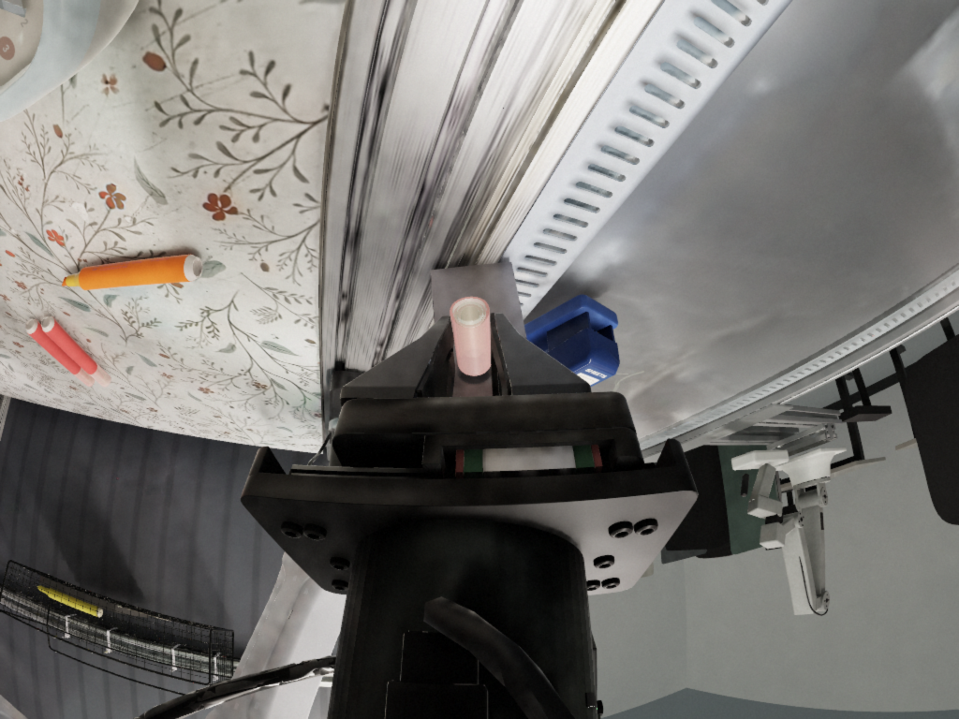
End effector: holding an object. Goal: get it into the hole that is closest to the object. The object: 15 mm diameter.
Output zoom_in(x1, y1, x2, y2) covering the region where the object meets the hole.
zoom_in(410, 280, 530, 400)
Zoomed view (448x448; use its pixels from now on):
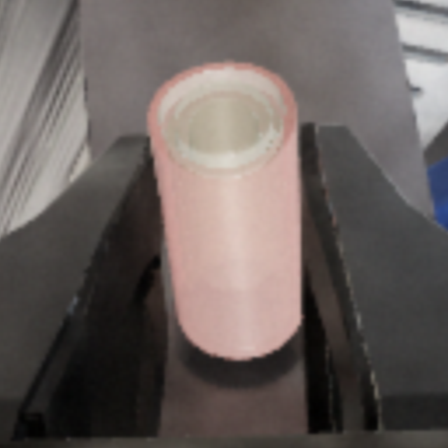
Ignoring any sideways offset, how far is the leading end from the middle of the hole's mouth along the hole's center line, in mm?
4.9 mm
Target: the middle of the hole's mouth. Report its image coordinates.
(239, 323)
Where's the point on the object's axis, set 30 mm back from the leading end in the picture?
(225, 147)
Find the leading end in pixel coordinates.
(240, 304)
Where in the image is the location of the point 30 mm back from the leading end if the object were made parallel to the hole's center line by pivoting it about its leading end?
(233, 177)
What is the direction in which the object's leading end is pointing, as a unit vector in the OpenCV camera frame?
[0.04, 0.53, 0.85]
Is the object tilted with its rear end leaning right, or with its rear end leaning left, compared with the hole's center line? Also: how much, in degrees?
left, 1 deg
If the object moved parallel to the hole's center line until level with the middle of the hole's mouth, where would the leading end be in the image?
(241, 321)
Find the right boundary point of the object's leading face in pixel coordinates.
(304, 299)
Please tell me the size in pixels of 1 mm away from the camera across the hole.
7.6
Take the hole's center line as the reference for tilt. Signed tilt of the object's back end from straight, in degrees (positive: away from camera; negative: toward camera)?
+7°
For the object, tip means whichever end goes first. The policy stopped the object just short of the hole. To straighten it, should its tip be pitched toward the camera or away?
Its tip should be pitched away from the camera.
